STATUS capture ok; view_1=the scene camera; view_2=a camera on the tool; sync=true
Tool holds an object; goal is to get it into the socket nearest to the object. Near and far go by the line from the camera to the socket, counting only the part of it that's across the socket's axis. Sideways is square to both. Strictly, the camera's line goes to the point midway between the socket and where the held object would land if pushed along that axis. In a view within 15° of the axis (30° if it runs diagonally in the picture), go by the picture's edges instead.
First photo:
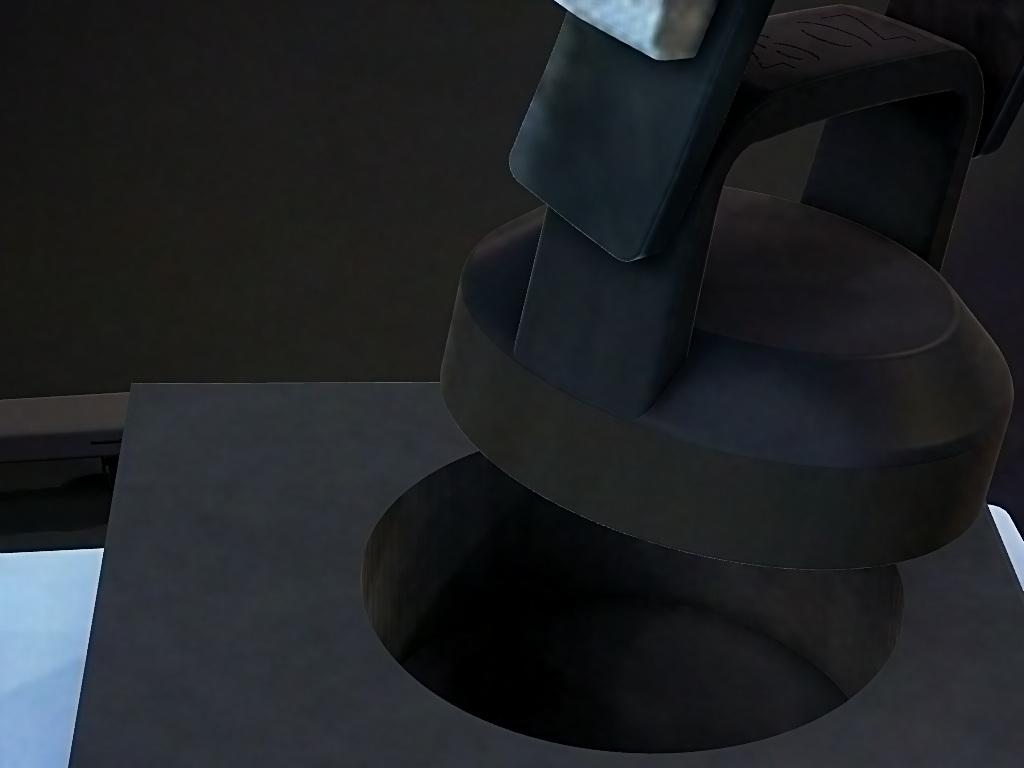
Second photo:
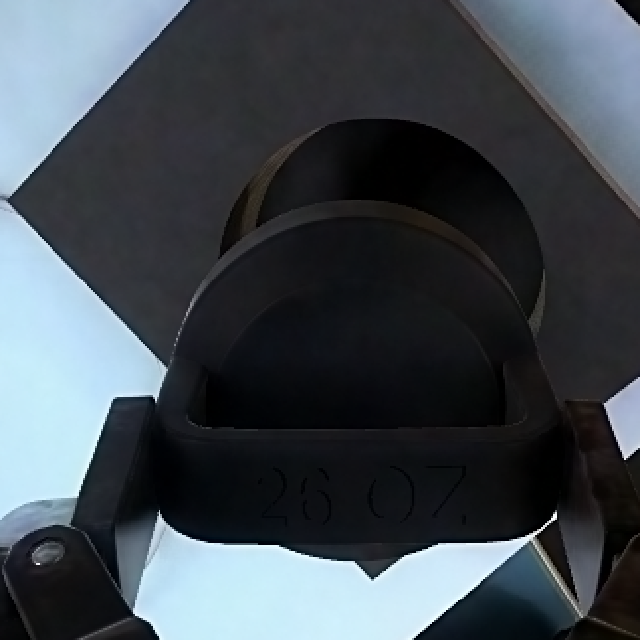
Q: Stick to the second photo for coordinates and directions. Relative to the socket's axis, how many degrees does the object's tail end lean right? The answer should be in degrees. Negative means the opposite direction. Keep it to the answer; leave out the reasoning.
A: 10
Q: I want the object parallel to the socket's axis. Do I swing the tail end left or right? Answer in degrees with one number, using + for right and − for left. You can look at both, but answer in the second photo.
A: -10
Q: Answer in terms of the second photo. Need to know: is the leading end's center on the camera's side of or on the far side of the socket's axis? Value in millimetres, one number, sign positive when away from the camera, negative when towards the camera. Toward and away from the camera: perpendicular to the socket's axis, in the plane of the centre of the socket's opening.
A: 10.3
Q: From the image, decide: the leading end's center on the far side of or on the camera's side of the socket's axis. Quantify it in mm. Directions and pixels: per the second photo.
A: Far side, 10.3 mm
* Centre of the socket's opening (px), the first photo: (631, 575)
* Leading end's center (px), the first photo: (712, 425)
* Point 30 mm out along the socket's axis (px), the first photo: (643, 402)
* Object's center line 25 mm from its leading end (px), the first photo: (753, 259)
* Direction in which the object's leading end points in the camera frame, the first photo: [-0.18, 0.89, 0.43]
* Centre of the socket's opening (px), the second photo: (377, 286)
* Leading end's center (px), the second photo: (355, 372)
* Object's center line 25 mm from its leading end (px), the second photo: (356, 420)
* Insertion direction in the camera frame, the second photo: [0.15, -0.29, 0.94]
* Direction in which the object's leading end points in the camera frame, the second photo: [-0.02, -0.35, 0.94]
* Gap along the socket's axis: 31.3 mm
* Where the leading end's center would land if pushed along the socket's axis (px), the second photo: (377, 333)
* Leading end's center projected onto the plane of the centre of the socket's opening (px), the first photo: (695, 608)
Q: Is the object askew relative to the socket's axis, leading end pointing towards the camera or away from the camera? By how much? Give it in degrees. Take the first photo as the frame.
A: Towards, 7 degrees
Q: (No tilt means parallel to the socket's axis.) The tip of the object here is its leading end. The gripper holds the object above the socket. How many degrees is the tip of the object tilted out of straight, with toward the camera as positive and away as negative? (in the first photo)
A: +7°
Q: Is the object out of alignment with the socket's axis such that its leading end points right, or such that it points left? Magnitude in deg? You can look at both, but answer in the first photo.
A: Left, 8 degrees
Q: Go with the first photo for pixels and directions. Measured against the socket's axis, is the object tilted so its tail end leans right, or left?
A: Right
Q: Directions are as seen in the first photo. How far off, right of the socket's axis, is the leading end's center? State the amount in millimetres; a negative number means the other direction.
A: 9.7
